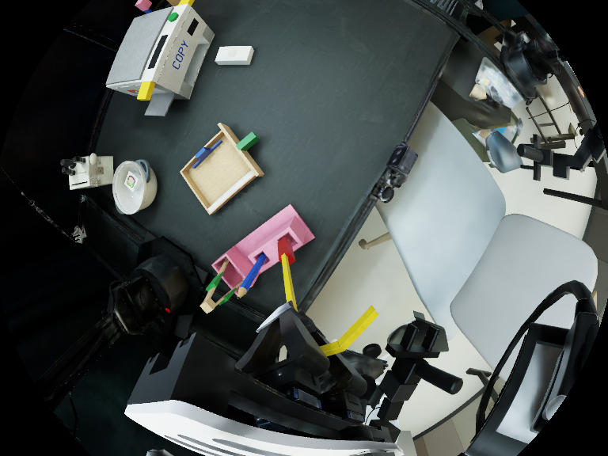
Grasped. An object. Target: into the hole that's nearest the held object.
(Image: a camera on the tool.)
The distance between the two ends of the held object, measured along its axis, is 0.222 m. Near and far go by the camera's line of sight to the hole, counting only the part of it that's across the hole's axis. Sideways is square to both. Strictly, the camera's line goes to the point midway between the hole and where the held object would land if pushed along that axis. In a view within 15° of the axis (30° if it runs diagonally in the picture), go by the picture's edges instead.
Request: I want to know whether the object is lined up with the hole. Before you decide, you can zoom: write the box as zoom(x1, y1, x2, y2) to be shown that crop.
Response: zoom(240, 200, 340, 300)
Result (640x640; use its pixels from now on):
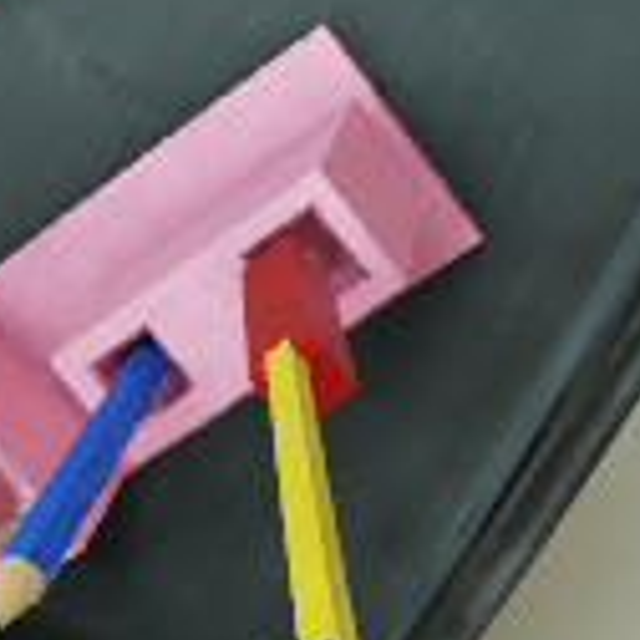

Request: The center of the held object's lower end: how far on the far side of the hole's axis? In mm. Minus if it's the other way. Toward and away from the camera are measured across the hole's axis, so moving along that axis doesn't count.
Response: +1.9

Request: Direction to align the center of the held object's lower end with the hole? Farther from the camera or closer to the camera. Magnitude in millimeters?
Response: 1.9 mm closer

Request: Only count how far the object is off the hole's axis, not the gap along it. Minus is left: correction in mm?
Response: 3.2 mm

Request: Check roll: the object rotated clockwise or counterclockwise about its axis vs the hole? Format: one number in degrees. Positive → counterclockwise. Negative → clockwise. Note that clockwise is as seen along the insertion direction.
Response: +1

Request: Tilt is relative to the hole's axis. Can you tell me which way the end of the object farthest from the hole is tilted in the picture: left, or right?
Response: Right

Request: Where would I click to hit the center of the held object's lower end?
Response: (285, 275)

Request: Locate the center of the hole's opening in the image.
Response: (304, 267)

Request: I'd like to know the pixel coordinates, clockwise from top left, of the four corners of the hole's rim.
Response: (238, 256), (313, 203), (370, 279), (295, 329)

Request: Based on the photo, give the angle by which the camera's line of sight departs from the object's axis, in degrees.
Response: 20

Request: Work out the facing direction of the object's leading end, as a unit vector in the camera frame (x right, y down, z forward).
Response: [-0.14, -0.28, 0.95]

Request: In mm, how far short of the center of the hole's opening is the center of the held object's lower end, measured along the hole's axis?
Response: Hard to tell from this far: about 0 to 22 mm. A closer look would settle it.

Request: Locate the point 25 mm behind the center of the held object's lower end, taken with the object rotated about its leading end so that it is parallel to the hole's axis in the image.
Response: (268, 312)

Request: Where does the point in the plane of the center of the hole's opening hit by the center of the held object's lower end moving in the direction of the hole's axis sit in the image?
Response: (288, 268)
